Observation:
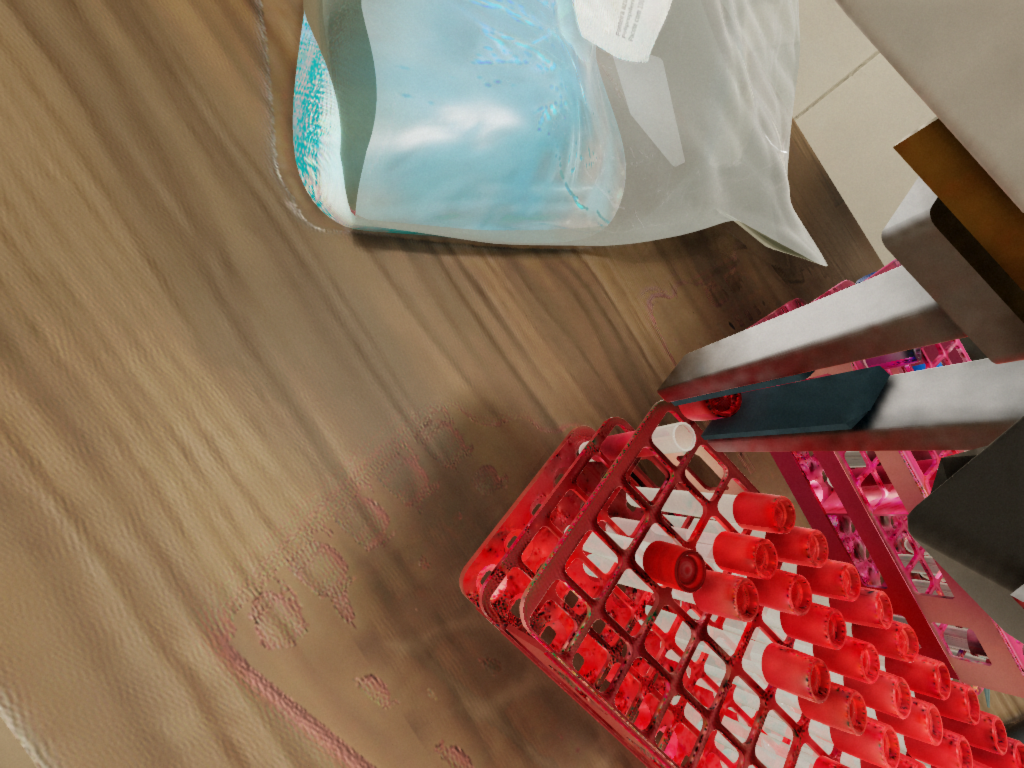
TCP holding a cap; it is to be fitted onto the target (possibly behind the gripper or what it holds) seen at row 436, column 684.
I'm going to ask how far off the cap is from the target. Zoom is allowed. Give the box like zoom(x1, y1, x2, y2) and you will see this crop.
zoom(600, 310, 760, 470)
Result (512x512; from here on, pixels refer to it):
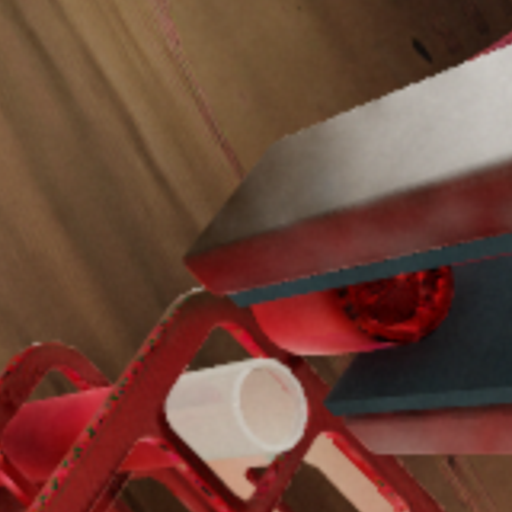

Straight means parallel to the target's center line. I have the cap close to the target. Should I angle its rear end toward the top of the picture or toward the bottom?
Top

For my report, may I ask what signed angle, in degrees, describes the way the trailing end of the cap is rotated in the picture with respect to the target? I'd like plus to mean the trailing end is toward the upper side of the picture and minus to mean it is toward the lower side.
-4°

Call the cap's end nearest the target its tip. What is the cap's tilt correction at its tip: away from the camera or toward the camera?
The tip needs 11° toward the camera.

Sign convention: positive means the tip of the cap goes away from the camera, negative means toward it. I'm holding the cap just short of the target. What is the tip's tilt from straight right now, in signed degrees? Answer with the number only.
11
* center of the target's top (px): (271, 404)
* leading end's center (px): (302, 292)
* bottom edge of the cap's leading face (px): (316, 354)
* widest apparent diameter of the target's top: 97 px
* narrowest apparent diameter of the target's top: 73 px
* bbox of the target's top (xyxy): [233, 357, 308, 453]
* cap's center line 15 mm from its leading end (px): (390, 279)
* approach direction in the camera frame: [-0.37, 0.22, 0.90]

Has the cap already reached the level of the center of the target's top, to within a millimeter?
no
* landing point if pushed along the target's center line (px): (253, 305)
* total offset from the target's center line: 12 mm
